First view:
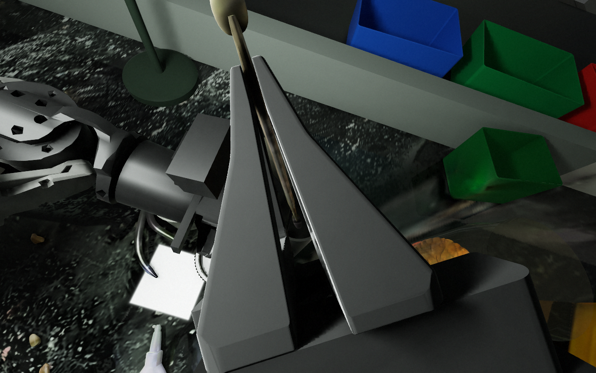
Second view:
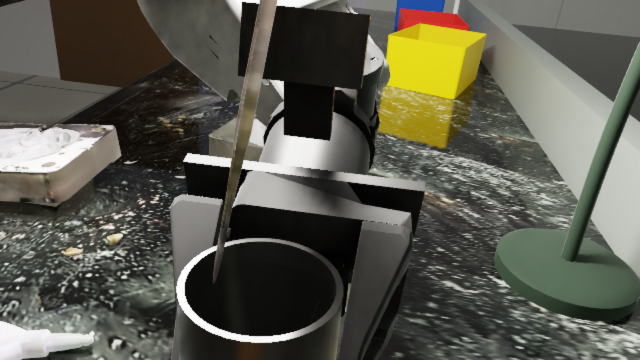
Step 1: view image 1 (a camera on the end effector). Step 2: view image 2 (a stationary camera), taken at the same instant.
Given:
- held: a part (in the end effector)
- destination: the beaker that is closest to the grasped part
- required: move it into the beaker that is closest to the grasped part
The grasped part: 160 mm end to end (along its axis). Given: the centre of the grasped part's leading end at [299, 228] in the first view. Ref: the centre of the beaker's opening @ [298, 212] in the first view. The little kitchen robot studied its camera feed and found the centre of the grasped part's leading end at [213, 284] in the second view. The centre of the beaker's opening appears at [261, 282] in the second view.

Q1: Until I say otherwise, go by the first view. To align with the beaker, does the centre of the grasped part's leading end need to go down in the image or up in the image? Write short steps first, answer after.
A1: Leading end at [299, 228], beaker at [298, 212]
Gap along the axis ≈ 0.5 mm
Pushed straight in, it lands at [299, 229]
Its miss has a component of 16.3 px down in the image
Scale that way ≈ 1.23 px/mm
Offset = 16.3 / 1.23 = 13.3 mm
So: Up
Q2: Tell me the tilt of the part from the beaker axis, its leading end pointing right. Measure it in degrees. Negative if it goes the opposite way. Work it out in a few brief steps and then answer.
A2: Leading end at [299, 228]
50 mm back along its center line: [289, 197]
If it were straight, that would be at [313, 209]
The difference has a component of 23.4 px left
At about 1.61 px/mm, that's 23.4 / 1.61 = 14.5 mm
Its top leans asin(14.5 / 50) = 17° that way, so its leading end points right
So: 17
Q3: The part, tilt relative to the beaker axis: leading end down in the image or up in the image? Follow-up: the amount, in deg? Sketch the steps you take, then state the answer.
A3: Leading end at [299, 228]
50 mm back along its center line: [289, 197]
If it were straight, that would be at [313, 209]
The difference has a component of 13.0 px up in the image
At about 1.55 px/mm, that's 13.0 / 1.55 = 8.4 mm
Its top leans asin(8.4 / 50) = 10° that way, so its leading end points down in the image
So: Down, 10°
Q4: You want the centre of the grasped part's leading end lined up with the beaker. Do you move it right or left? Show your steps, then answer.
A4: Leading end at [299, 228], beaker at [298, 212]
Gap along the axis ≈ 0.5 mm
Pushed straight in, it lands at [299, 229]
Its miss has a component of 1.1 px right
Scale that way ≈ 1.24 px/mm
Offset = 1.1 / 1.24 = 0.9 mm
So: Left
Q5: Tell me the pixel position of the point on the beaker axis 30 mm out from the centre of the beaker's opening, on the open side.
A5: [305, 200]
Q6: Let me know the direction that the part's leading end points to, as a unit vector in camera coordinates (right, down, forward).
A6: [0.13, 0.53, 0.84]
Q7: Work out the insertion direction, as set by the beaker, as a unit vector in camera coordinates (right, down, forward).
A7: [-0.16, 0.38, 0.91]
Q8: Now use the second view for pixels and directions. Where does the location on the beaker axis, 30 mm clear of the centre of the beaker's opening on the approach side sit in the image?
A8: [265, 187]
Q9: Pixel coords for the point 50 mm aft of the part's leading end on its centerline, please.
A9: [247, 103]
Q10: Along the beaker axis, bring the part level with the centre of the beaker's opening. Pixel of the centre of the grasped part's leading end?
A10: [213, 285]
